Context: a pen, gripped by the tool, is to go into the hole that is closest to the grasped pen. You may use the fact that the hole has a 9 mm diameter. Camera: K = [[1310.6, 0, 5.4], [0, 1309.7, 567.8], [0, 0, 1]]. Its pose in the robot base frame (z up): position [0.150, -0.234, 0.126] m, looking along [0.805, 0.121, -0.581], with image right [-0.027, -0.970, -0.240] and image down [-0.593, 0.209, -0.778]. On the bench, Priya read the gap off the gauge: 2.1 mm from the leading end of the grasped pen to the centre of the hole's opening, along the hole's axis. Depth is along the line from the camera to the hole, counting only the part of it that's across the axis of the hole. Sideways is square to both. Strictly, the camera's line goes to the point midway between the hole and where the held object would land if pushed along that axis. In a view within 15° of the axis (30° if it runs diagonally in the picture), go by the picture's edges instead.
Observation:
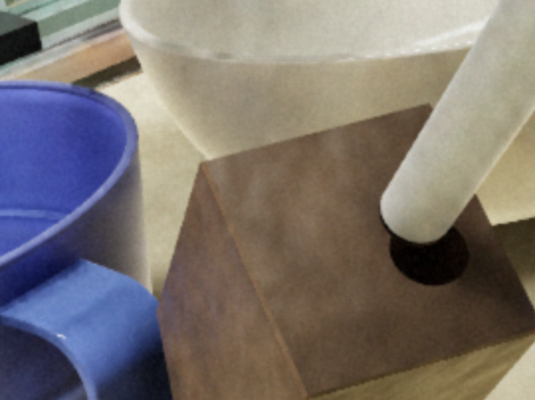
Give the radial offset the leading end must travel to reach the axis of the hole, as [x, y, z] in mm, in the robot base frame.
[-2.4, -1.8, -2.2]

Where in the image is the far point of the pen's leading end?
[428, 191]

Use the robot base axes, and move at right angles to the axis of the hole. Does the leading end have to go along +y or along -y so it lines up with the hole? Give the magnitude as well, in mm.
1.8 mm -y

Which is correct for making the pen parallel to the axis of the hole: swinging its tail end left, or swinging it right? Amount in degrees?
2° left

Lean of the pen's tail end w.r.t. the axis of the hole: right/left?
Right

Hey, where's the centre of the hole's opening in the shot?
[429, 250]

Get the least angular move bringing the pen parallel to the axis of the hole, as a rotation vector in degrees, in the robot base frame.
[-1, 2, 0]

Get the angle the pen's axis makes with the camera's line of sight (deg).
38

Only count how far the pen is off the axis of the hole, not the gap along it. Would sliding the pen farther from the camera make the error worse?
Yes

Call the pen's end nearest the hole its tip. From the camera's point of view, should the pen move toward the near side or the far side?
Toward the near side.

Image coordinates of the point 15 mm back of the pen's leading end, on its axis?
[465, 135]

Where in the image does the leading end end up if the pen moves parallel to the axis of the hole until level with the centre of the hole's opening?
[406, 227]

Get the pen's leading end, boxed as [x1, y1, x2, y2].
[376, 185, 447, 249]

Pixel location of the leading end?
[412, 217]

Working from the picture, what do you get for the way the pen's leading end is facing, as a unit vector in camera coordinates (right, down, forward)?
[-0.06, 0.29, 0.95]

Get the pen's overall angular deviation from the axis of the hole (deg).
2
